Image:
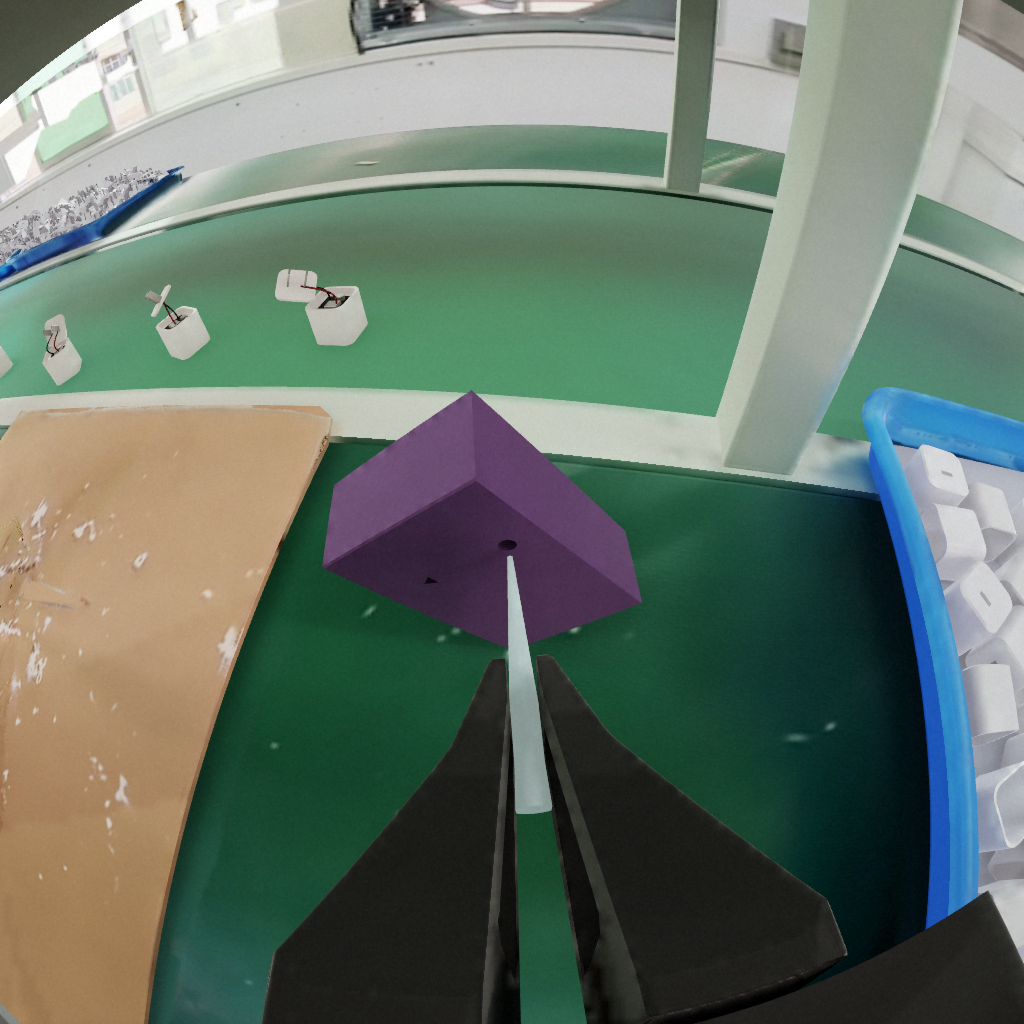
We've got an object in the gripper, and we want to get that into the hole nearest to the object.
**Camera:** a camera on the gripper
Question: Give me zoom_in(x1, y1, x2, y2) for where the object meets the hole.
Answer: zoom_in(450, 530, 600, 680)
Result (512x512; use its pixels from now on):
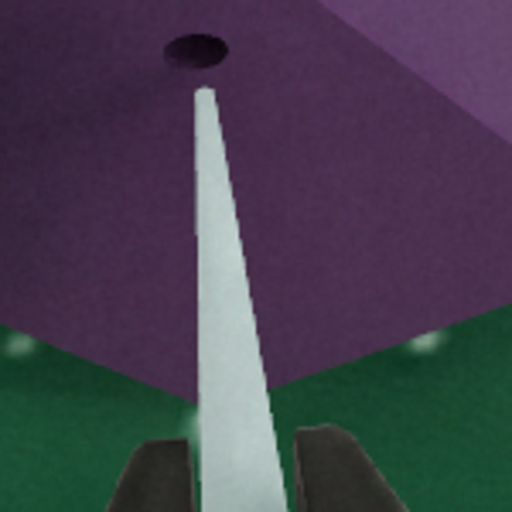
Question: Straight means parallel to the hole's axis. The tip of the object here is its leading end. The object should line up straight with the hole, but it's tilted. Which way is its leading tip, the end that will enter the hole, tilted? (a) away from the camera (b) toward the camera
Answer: a
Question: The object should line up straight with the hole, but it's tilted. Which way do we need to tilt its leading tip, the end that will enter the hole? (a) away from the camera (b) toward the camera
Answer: b
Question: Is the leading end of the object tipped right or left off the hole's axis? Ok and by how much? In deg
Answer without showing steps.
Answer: 0°
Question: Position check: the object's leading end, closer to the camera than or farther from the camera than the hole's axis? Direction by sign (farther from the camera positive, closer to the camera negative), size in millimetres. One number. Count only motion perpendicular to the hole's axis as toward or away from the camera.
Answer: 0.5
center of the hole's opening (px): (195, 52)
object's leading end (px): (204, 93)
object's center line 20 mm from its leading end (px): (225, 314)
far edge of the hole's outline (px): (196, 69)
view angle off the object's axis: 51°
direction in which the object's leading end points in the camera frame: [-0.07, -0.71, 0.70]
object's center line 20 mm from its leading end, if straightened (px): (227, 332)
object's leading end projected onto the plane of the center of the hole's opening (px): (201, 54)
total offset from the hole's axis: 0.6 mm
